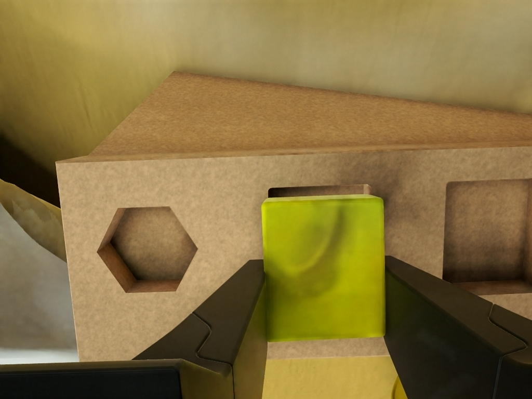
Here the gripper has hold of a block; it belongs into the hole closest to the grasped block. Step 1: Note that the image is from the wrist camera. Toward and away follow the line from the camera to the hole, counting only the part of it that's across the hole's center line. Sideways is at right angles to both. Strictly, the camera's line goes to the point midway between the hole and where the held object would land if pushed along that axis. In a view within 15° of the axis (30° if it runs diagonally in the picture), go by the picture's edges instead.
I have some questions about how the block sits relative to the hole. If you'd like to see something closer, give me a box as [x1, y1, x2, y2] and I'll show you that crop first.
[210, 150, 440, 380]
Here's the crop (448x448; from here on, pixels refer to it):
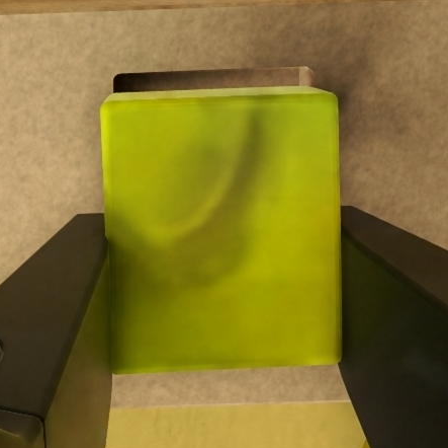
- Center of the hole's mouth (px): (214, 184)
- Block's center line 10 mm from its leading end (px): (220, 225)
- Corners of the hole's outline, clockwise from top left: (111, 73), (315, 65), (314, 290), (119, 296)
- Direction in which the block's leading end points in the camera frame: [0.00, -0.10, 1.00]
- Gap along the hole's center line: 1.0 cm
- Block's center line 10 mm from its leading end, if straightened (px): (219, 231)
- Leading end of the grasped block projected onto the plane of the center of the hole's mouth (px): (203, 187)
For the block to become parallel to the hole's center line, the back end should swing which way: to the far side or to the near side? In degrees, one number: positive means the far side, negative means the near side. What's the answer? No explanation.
4
